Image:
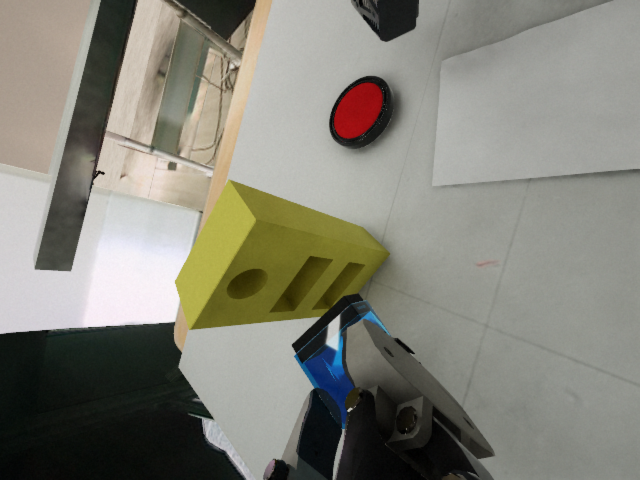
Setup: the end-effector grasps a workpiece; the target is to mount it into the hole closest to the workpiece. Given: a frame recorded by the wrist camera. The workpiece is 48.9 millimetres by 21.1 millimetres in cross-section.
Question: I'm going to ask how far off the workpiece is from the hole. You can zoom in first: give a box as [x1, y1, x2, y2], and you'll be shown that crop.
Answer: [240, 190, 410, 360]
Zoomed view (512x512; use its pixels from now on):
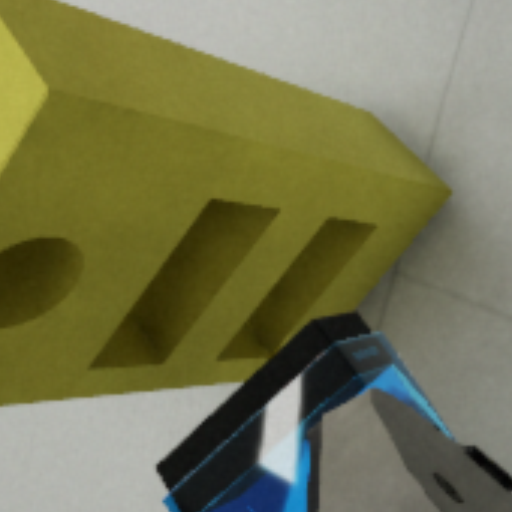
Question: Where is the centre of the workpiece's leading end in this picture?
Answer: (252, 386)
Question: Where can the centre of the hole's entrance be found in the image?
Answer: (184, 289)
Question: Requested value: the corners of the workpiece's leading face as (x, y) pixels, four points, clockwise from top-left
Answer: (151, 465), (311, 315), (354, 307), (205, 445)
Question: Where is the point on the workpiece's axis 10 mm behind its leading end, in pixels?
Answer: (282, 431)
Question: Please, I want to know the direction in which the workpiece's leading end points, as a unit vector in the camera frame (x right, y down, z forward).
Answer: [-0.55, -0.72, 0.43]
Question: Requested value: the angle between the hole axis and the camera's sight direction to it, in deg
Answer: 60.0
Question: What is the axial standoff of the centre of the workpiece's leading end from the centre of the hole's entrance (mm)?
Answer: 32.9
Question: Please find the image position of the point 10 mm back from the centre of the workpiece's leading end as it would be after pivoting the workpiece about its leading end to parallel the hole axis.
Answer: (281, 429)
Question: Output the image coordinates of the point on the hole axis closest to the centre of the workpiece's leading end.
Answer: (263, 405)
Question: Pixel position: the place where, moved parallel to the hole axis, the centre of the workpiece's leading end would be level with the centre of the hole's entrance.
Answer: (171, 266)
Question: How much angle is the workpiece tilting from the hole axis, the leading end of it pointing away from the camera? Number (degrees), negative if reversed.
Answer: -10.0
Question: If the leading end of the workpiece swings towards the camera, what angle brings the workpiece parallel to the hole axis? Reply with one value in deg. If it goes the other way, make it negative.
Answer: -10.0
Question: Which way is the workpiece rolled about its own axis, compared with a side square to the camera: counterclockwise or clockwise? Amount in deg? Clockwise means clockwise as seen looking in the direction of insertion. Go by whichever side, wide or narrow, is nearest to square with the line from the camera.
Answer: 31.7° counterclockwise
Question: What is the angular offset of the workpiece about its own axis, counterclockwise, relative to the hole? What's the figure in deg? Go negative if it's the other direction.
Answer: -2.3
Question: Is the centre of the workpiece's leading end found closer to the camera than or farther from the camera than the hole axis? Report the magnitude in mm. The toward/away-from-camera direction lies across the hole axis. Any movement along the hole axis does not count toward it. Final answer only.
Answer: 11.3 mm closer
